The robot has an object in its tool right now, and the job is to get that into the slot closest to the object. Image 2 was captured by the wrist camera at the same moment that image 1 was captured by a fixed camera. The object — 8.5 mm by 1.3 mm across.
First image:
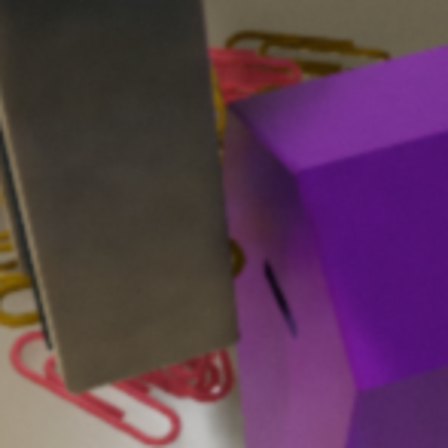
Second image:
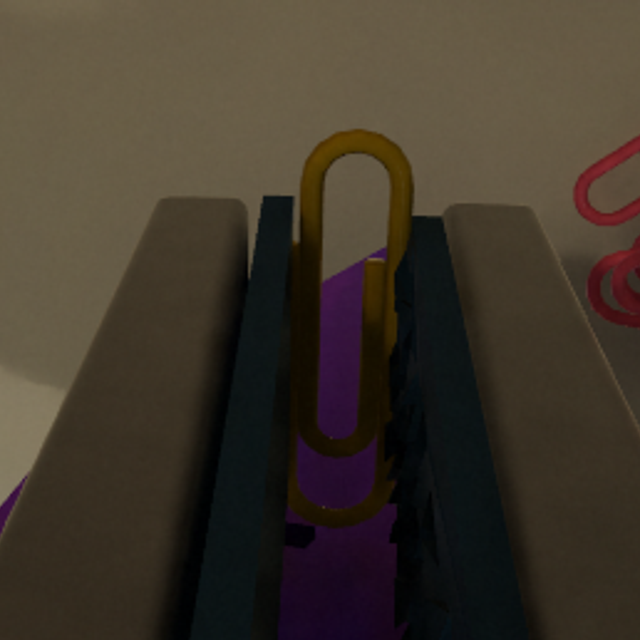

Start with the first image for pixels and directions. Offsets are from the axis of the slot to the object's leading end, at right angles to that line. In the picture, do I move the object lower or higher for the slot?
Move it lower in the picture.
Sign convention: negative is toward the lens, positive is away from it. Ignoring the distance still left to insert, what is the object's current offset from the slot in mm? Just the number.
2.7
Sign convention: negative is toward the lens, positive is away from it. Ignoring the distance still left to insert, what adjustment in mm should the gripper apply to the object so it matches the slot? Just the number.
-2.7
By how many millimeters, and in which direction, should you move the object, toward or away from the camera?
2.7 mm toward the camera
